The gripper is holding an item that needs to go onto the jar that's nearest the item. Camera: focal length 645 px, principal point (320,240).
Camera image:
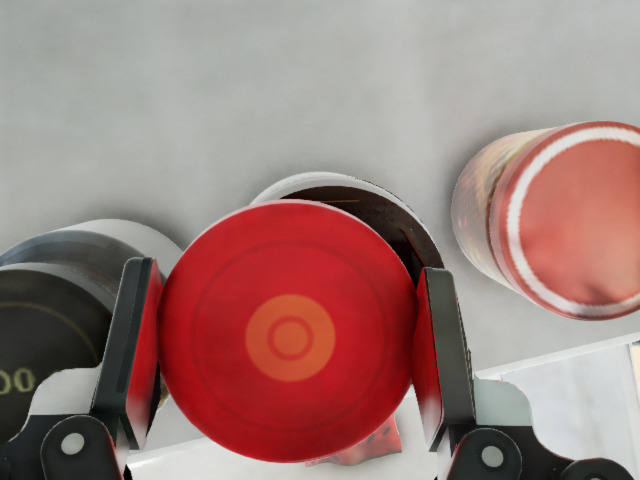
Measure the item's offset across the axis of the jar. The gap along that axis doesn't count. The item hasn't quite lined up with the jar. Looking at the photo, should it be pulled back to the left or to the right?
It should be pulled back to the right.
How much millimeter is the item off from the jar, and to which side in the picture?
11.7 mm to the left
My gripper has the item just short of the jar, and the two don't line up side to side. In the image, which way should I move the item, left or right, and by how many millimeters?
Right, 11.7 mm
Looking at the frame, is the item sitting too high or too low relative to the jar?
Too low
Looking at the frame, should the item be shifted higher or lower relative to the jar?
Higher
